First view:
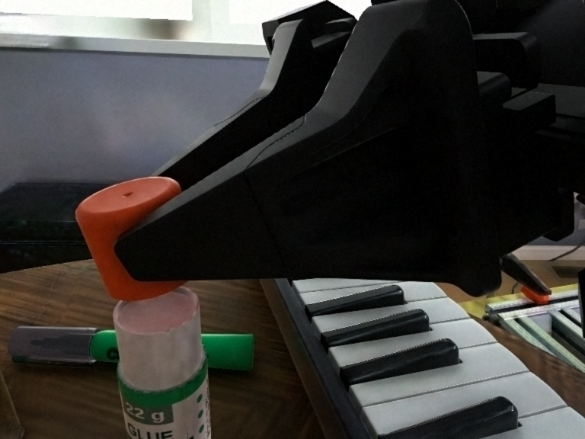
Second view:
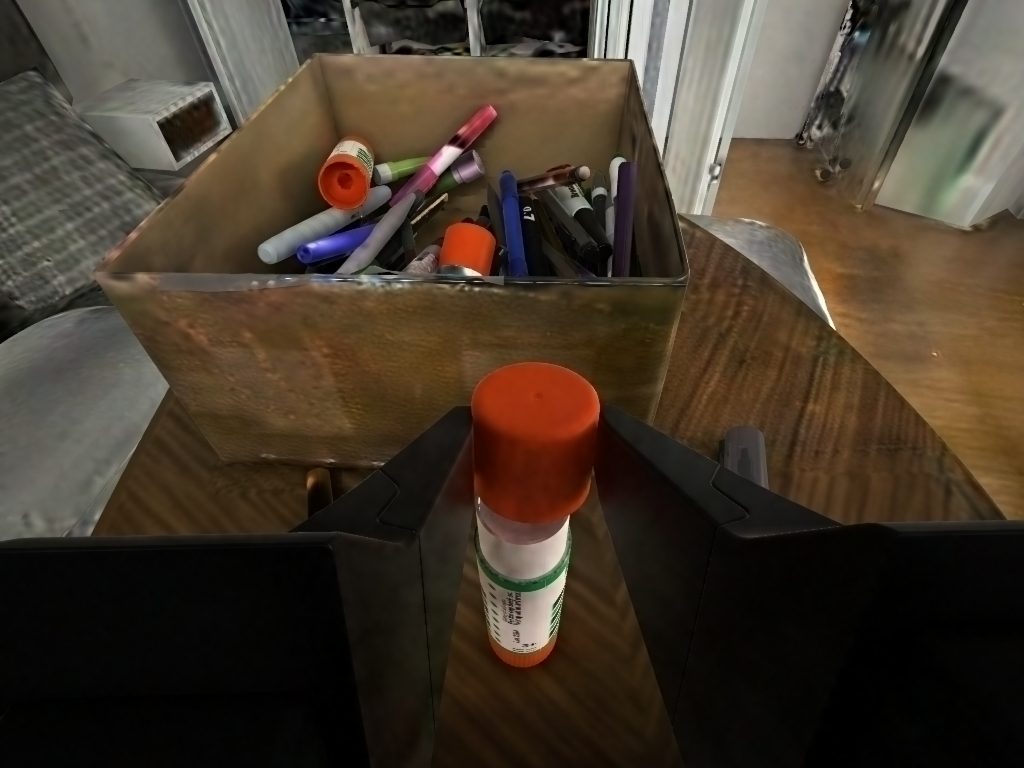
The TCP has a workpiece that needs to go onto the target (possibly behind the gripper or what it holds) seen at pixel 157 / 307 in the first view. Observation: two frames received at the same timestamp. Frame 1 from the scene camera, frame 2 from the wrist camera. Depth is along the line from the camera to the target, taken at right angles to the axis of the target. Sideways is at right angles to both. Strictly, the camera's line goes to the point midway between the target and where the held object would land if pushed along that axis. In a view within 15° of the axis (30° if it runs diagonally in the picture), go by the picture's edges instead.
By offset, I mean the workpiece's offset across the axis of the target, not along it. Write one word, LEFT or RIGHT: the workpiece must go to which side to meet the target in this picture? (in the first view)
LEFT
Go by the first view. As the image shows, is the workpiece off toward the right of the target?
Yes
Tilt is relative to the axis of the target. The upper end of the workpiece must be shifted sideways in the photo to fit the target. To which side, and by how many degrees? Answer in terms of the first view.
Right, 12°
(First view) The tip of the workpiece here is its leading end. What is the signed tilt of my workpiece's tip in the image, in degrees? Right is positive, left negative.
12°
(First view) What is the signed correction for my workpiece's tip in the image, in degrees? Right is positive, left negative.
-12°
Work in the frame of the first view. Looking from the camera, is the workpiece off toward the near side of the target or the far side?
Far side
